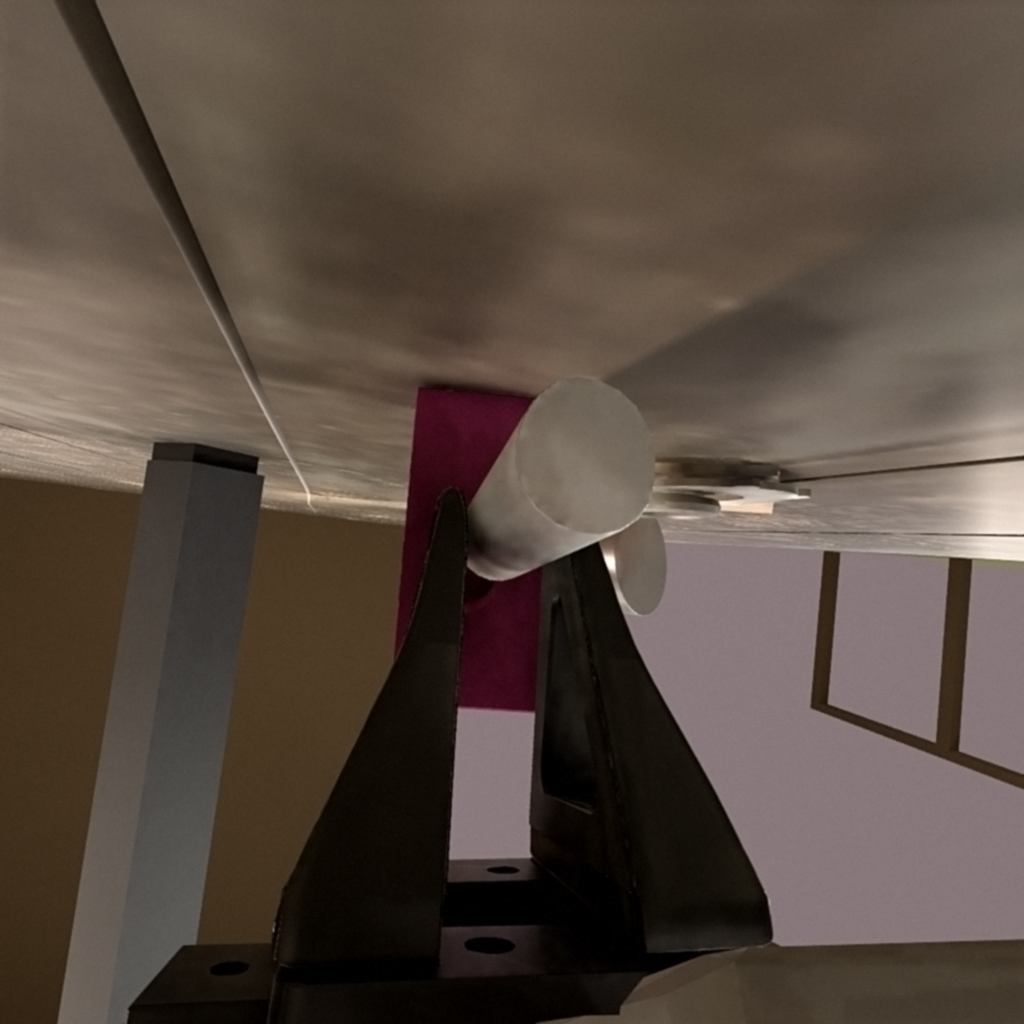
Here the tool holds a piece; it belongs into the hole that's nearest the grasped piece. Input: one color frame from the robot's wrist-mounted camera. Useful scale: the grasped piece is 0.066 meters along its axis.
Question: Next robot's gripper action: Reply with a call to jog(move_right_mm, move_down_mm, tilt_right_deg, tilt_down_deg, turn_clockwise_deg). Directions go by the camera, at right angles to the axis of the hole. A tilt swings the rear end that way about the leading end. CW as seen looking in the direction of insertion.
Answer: jog(-8.8, 8.8, -10, 9, 0)
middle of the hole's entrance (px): (461, 572)
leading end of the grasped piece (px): (496, 538)
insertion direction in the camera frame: [-0.05, 0.05, 1.00]
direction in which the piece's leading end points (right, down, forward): [-0.23, 0.20, 0.95]
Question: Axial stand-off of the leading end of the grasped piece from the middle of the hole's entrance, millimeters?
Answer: Unclear when looking along the axis: probably 6 to 22 mm. A look from the side would settle it.
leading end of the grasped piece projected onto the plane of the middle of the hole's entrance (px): (494, 539)
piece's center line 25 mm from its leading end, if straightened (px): (499, 537)
